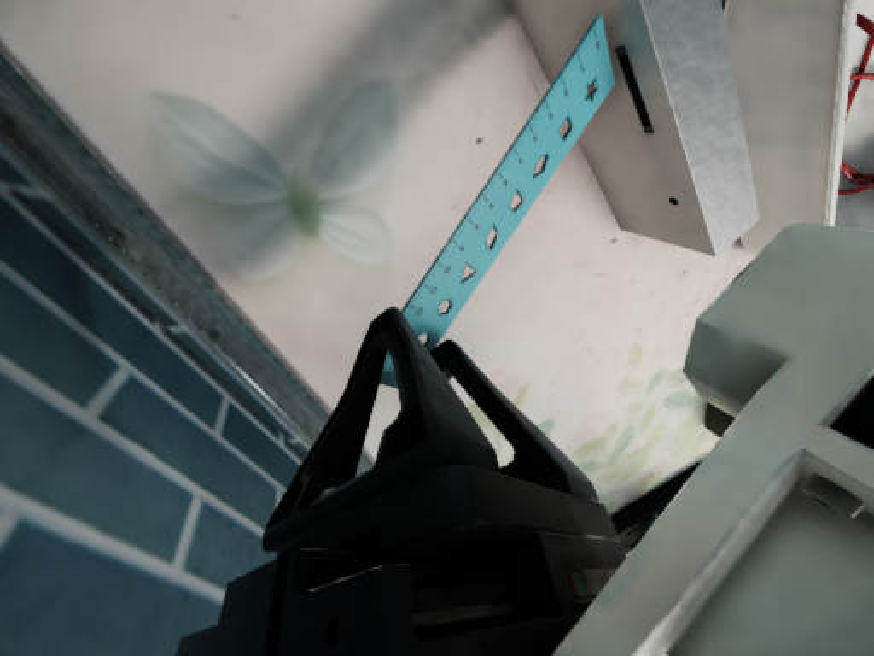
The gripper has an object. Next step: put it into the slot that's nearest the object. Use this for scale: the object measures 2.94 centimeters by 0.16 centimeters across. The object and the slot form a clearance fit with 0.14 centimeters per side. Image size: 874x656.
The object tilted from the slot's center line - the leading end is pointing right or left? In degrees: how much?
10.8° left

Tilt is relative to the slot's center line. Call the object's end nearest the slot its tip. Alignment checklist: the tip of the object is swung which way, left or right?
left

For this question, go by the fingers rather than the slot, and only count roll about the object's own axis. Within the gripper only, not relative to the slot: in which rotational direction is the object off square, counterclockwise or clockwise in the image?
Clockwise

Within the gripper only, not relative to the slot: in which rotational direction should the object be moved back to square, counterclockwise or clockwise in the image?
Counterclockwise

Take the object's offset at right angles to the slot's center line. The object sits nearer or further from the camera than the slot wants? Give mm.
Nearer, 6.9 mm.

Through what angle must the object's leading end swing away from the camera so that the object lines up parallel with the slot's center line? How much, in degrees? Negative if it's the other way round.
-3.7

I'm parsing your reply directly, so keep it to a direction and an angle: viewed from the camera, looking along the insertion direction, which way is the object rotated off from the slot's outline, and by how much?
clockwise 18.8°

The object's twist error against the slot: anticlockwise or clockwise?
The twist error is clockwise.

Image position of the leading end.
(607, 51)

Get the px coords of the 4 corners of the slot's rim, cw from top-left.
(618, 56), (626, 54), (651, 126), (643, 126)

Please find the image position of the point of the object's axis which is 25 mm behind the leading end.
(569, 107)

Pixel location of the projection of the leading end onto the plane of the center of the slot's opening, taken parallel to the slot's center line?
(614, 44)

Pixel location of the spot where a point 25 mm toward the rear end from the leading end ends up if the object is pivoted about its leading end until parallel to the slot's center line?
(559, 101)

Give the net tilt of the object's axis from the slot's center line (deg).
11.5
